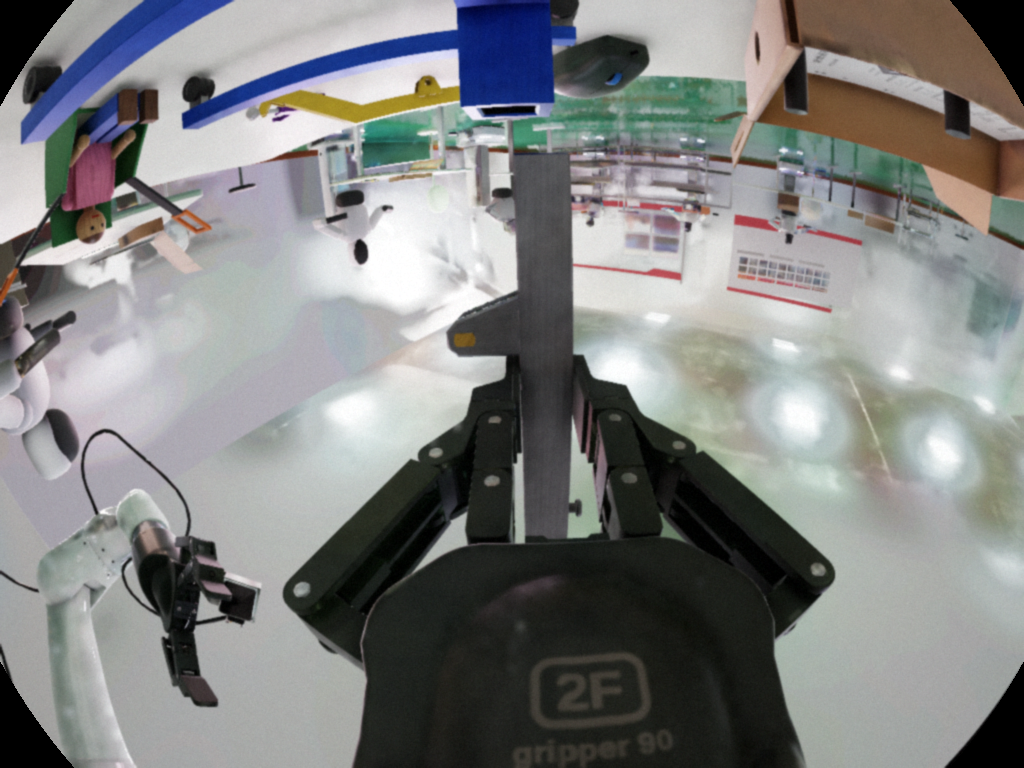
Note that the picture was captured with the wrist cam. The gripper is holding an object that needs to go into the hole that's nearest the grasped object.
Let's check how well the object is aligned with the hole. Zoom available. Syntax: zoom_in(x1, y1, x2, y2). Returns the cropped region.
zoom_in(410, 60, 690, 340)
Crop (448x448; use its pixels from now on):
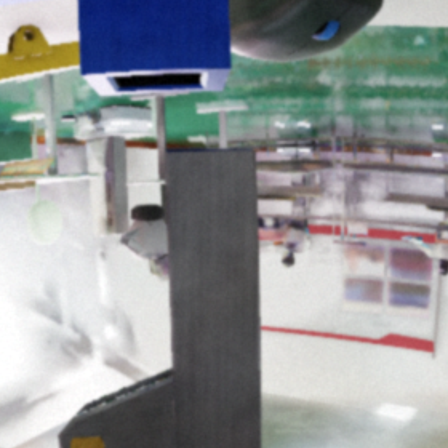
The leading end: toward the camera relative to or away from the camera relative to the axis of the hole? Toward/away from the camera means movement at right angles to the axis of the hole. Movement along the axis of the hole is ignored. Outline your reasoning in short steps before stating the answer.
Leading end at (208, 157), hole at (158, 82)
Gap along the axis ≈ 19.4 mm
Pushed straight in, it lands at (205, 78)
Its miss has a component of 2.6 px toward the camera
Scale that way ≈ 0.72 px/mm
Offset = 2.6 / 0.72 = 3.6 mm
Answer: toward
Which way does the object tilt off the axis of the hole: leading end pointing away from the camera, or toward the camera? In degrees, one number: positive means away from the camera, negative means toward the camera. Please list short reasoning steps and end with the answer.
If it were straight, the object would be seen about 86° from end-on
It's seen about 78° from end-on
Its tail end leans 86 - 78 = 8° toward the camera, so its leading end points away from the camera
Answer: 8
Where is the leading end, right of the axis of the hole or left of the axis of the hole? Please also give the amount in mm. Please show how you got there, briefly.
Leading end at (208, 157), hole at (158, 82)
Gap along the axis ≈ 19.4 mm
Pushed straight in, it lands at (205, 78)
Its miss has a component of 47.1 px right
Scale that way ≈ 4.33 px/mm
Offset = 47.1 / 4.33 = 10.9 mm
Answer: right, 10.9 mm
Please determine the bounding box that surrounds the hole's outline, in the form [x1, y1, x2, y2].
[108, 73, 205, 91]
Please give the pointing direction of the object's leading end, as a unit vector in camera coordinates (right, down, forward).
[-0.04, -0.94, -0.34]
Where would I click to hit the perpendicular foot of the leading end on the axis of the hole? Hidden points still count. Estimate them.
(161, 159)
